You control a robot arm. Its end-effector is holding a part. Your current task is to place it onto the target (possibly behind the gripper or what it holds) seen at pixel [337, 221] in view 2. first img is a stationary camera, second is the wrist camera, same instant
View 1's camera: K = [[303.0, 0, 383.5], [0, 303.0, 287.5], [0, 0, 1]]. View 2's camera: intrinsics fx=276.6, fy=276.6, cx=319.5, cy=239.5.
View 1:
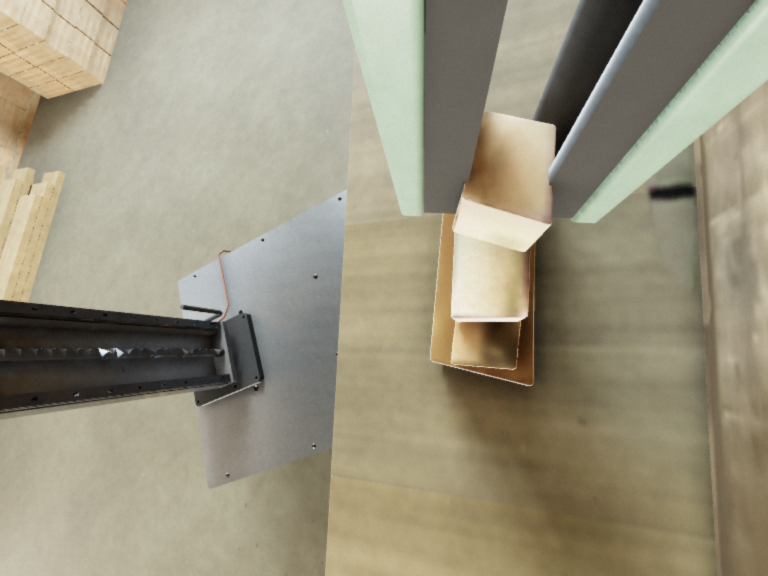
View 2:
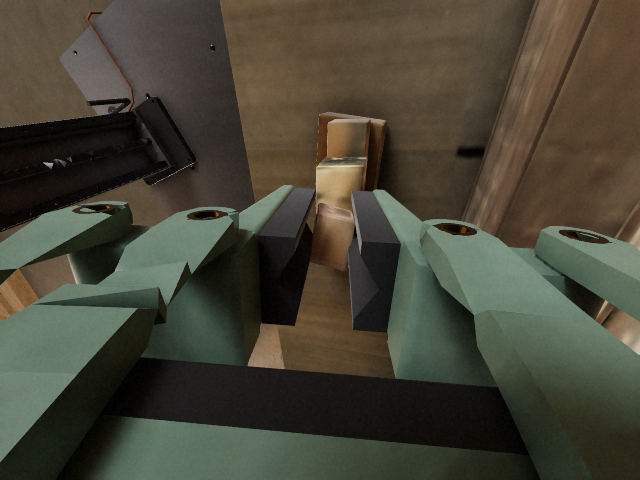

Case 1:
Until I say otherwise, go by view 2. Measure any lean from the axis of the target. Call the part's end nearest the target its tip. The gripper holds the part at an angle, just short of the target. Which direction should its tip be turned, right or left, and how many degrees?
Right, 7 degrees
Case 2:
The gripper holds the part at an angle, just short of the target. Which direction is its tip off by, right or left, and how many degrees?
Left, 7 degrees
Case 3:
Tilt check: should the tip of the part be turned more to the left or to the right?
right
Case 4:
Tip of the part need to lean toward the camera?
Yes
